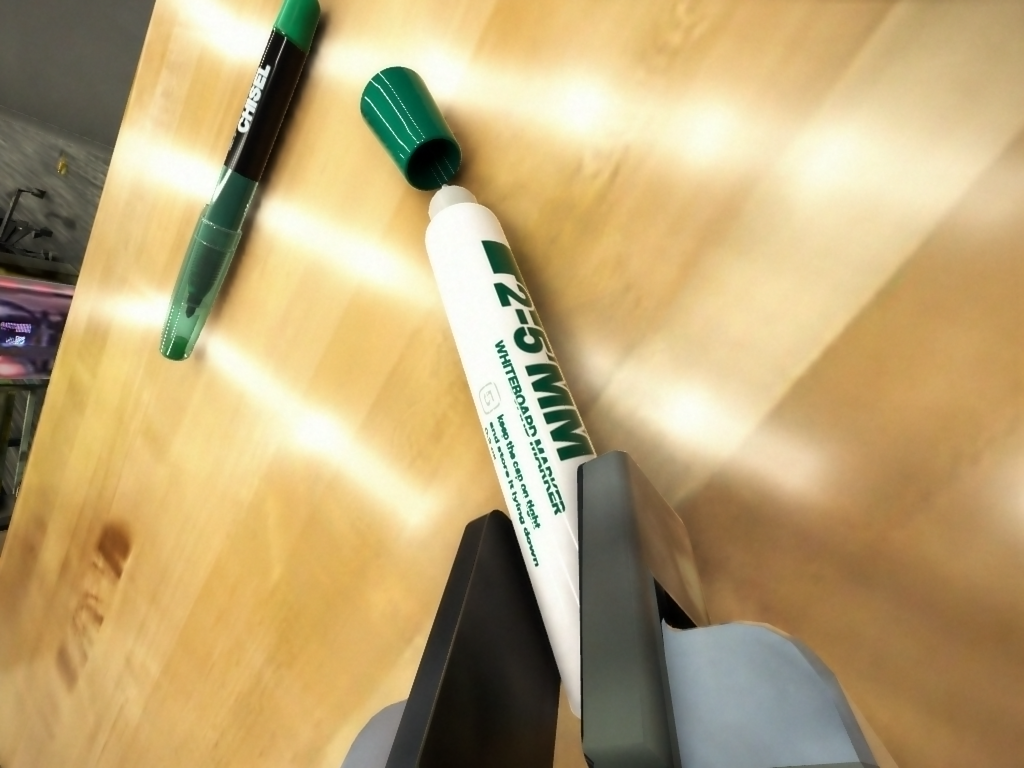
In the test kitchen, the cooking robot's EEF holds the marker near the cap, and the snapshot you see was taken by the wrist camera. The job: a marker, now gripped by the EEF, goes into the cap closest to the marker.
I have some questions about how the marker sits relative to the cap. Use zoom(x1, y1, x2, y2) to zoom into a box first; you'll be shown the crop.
zoom(340, 100, 580, 340)
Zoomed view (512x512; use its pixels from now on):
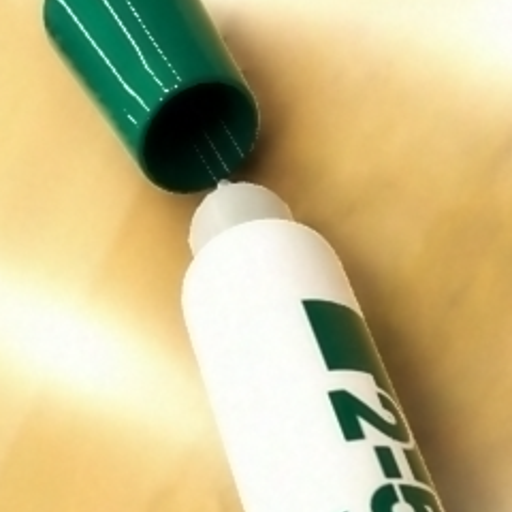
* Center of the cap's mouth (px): (200, 139)
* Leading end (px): (223, 182)
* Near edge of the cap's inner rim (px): (173, 95)
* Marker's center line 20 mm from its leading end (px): (271, 313)
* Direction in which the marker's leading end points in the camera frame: [-0.31, -0.87, 0.37]
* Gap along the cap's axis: 4.1 mm
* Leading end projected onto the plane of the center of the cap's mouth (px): (207, 157)
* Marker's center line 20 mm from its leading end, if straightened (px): (306, 314)

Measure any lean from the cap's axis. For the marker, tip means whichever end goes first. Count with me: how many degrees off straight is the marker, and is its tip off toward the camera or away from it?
9 degrees, away from the camera.

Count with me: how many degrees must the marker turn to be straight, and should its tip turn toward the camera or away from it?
9 degrees, toward the camera.

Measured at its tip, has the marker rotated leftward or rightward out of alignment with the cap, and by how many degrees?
Rightward, 9°

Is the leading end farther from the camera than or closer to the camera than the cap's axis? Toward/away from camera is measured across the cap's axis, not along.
Farther

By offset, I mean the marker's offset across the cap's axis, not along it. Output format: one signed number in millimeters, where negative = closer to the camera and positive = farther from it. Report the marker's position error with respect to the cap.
2.8
